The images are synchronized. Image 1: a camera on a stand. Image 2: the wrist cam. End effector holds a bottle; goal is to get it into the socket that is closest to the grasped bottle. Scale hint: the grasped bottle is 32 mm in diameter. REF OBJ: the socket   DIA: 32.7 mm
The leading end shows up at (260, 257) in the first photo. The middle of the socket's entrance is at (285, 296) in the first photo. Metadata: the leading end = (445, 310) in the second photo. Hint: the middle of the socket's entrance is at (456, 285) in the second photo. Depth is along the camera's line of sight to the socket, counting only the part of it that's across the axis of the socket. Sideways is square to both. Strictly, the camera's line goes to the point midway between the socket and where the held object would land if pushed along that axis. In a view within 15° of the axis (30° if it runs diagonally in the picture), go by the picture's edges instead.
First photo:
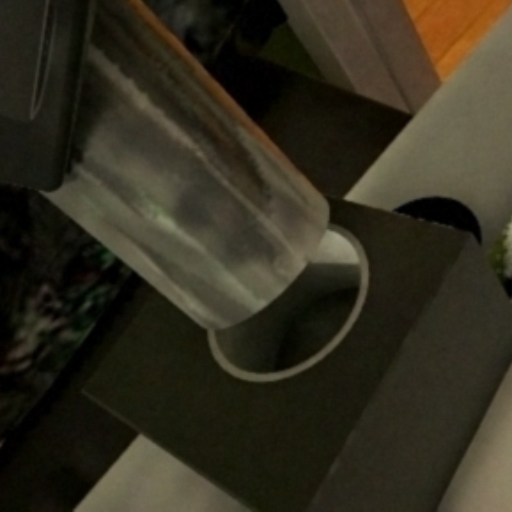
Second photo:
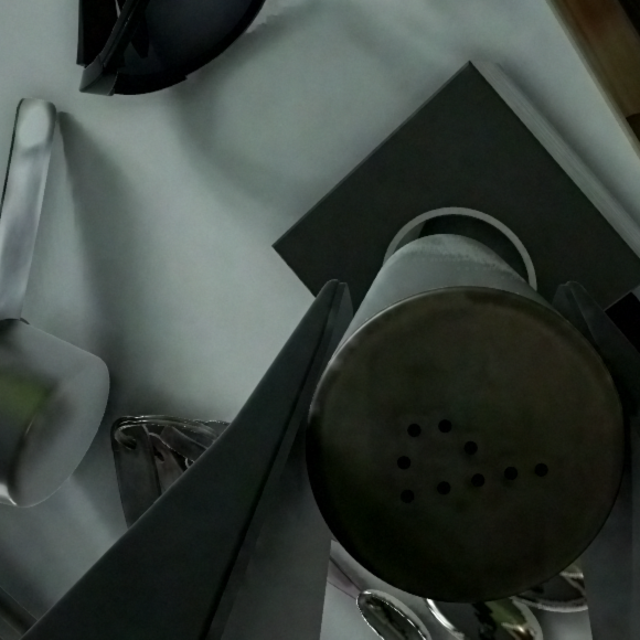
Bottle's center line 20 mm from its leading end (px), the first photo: (182, 183)
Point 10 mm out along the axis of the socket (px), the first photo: (258, 269)
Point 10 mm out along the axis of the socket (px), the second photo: (446, 298)
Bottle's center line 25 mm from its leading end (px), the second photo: (449, 335)
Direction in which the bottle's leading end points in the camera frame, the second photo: [-0.01, -0.04, 1.00]
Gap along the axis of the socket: 12.2 mm
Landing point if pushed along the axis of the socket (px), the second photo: (457, 293)
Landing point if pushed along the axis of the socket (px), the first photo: (293, 291)
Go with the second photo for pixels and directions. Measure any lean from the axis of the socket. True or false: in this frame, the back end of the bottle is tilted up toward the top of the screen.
True
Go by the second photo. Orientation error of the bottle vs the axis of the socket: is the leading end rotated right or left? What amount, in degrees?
14.8 degrees left
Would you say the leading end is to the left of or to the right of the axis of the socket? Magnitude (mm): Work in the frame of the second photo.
0.2 mm right
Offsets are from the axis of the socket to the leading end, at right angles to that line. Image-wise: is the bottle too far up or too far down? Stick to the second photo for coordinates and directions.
Too far down
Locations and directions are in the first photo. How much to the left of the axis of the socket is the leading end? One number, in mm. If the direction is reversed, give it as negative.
-1.7
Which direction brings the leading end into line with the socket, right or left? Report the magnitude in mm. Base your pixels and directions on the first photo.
1.7 mm left
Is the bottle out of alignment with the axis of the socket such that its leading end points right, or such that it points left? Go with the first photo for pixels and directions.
Right
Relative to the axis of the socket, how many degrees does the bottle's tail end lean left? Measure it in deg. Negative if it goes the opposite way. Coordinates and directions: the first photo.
+1.9
